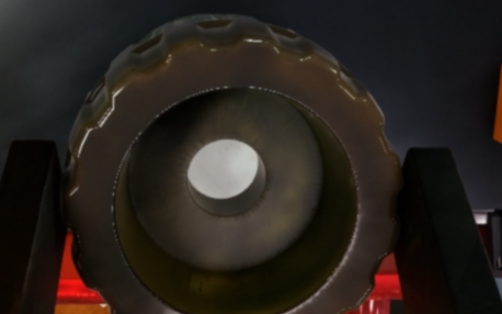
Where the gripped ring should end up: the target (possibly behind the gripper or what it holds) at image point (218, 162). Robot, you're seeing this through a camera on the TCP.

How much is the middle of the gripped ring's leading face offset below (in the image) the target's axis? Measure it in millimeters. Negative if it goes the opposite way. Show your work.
Leading end at [221, 162], target at [218, 162]
Gap along the axis ≈ 7.9 mm
Pushed straight on, it lands at [218, 153]
Its miss has a component of 8.9 px toward the top of the picture
Scale that way ≈ 4.42 px/mm
Offset = 8.9 / 4.42 = 2.0 mm
Final answer: -2.0
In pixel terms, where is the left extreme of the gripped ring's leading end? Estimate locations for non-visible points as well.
[72, 165]
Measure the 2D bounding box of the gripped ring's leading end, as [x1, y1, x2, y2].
[72, 13, 364, 300]
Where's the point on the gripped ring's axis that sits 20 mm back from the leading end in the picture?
[230, 189]
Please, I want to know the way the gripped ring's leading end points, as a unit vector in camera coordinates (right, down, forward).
[-0.07, -0.17, 0.98]
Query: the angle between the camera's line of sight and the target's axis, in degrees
15°
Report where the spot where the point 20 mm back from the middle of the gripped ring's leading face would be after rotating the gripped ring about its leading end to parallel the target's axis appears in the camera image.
[229, 189]
